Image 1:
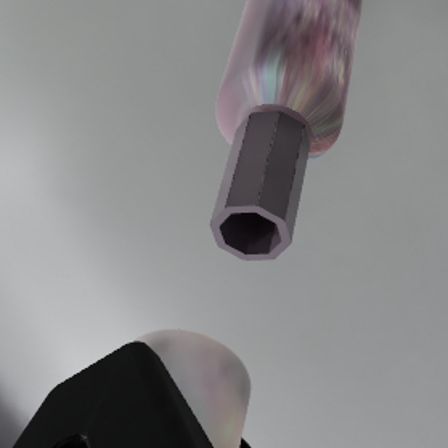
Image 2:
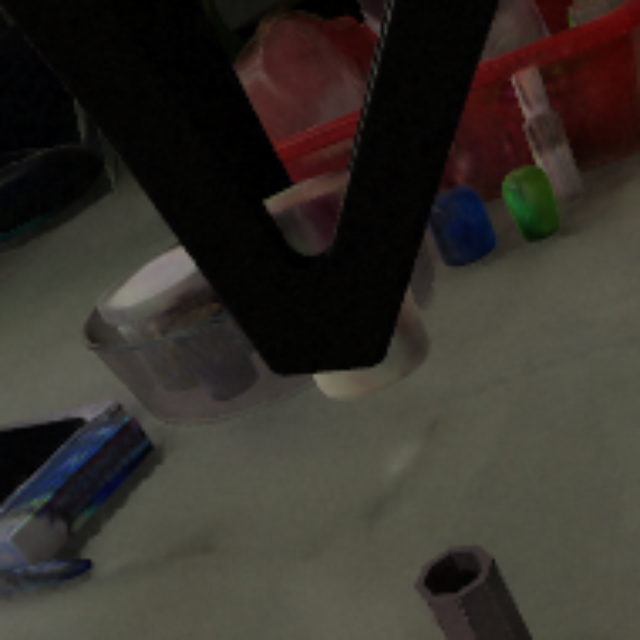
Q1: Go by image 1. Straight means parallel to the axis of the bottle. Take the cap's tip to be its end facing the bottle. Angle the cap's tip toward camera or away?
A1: toward
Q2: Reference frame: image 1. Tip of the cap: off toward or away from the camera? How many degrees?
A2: Away, 3°
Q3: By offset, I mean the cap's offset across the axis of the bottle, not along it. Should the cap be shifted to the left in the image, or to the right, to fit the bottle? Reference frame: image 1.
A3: It should be shifted to the right.
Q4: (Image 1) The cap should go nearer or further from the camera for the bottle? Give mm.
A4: Further, 6.9 mm.
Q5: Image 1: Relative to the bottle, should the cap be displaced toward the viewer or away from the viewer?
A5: Away from the viewer
